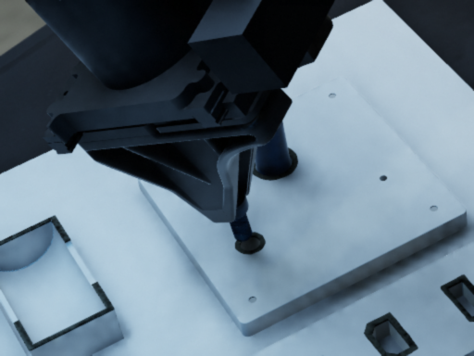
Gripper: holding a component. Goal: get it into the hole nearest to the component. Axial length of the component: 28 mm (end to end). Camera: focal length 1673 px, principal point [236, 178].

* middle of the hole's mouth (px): [250, 243]
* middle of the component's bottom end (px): [243, 234]
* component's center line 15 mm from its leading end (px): [236, 214]
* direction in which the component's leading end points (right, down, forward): [0.19, 0.59, 0.79]
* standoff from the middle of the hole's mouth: 6.2 mm
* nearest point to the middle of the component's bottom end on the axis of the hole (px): [247, 233]
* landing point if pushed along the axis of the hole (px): [245, 244]
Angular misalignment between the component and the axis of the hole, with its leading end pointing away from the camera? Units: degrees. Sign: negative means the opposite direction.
8
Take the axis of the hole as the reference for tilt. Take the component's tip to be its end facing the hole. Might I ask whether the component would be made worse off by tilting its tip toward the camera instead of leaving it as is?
No
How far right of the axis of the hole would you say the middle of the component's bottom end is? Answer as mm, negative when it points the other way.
-2.0
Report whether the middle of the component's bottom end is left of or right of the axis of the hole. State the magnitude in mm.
left, 2.0 mm
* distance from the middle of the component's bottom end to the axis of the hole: 2.0 mm
